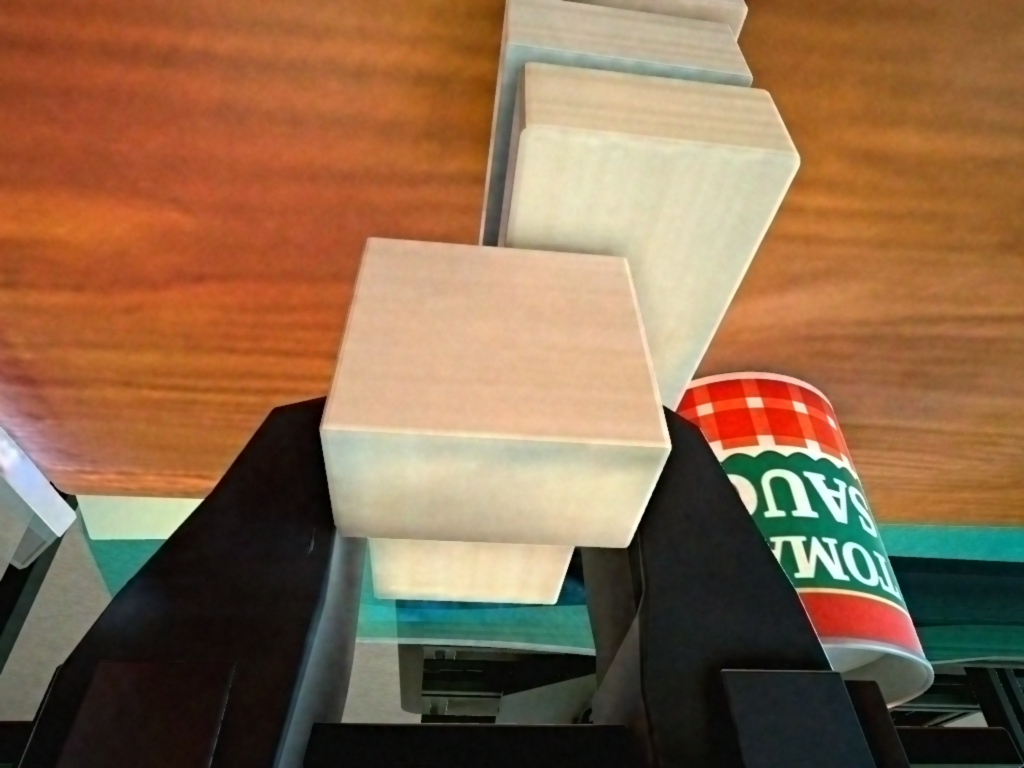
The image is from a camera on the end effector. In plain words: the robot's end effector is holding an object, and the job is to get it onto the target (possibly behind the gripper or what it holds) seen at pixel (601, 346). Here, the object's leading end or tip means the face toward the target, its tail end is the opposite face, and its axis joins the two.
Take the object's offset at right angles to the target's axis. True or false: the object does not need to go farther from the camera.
True
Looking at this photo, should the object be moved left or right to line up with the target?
It should be moved right.
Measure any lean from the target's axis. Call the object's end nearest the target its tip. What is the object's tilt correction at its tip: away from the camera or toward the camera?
The tip needs 5.0° toward the camera.
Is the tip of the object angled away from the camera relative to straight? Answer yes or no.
yes
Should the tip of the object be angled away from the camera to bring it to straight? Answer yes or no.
no
